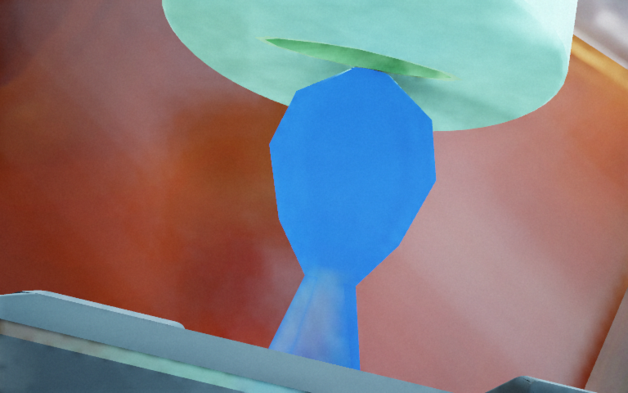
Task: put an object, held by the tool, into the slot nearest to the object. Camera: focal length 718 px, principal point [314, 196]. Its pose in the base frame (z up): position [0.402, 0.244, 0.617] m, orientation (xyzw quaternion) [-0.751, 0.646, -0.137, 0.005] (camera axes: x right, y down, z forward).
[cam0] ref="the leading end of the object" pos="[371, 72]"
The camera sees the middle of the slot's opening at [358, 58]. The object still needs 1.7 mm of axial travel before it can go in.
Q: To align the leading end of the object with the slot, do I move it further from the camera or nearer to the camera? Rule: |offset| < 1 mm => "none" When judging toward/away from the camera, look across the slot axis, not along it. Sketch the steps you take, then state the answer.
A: Leading end at [371, 72], slot at [358, 58]
Gap along the axis ≈ 1.7 mm
Pushed straight in, it lands at [372, 64]
Its miss has a component of 3.6 px further from the camera
Scale that way ≈ 2.06 px/mm
Offset = 3.6 / 2.06 = 1.7 mm
=> Nearer
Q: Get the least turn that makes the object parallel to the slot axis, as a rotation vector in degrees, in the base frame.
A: [0, 2, 0]
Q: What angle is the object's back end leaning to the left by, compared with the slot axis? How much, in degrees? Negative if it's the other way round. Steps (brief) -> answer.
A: Leading end at [371, 72]
50 mm back along its center line: [319, 315]
If it were straight, that would be at [321, 315]
The difference has a component of 1.7 px to the left
At about 5.29 px/mm, that's 1.7 / 5.29 = 0.3 mm
Its back end leans asin(0.3 / 50) = 0° that way
=> 0
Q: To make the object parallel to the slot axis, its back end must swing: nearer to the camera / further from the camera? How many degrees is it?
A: 2° nearer
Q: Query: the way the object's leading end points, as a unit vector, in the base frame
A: [1.00, -0.08, 0.04]
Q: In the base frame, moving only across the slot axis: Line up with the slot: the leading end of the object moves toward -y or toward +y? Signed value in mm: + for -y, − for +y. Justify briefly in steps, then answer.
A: Move to the right ≈ -3.2 mm, along [-0.08, -0.98, 0.19]
Move further from the camera ≈ -1.7 mm, along [-0.02, -0.19, -0.98]
y: -3.2 × -0.98 + -1.7 × -0.19 = 3.5 mm
=> -3.5
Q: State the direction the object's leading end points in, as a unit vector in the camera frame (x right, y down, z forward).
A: [0.21, -0.96, 0.19]
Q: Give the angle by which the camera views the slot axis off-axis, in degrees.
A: 66
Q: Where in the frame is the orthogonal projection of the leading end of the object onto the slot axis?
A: [356, 65]
